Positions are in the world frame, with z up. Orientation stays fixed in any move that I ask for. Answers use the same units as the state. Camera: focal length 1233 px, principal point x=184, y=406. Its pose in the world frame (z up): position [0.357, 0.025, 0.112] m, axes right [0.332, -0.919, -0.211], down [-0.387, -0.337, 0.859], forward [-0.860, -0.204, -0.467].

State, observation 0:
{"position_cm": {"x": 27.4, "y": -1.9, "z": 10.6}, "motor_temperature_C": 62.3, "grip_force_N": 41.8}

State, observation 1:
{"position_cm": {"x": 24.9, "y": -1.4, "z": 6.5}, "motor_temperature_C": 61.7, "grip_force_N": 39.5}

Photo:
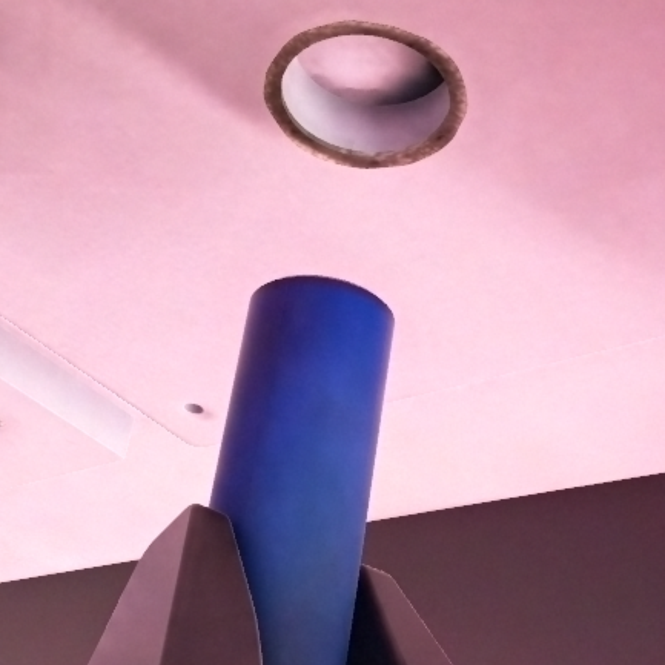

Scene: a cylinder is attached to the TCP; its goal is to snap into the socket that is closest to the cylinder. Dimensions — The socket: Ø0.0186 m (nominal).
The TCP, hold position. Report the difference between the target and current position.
{"x": 0.0, "y": 0.0, "z": 0.0}
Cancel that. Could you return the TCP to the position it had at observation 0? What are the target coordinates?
{"x": 27.4, "y": -1.9, "z": 10.6}
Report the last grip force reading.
39.5 N
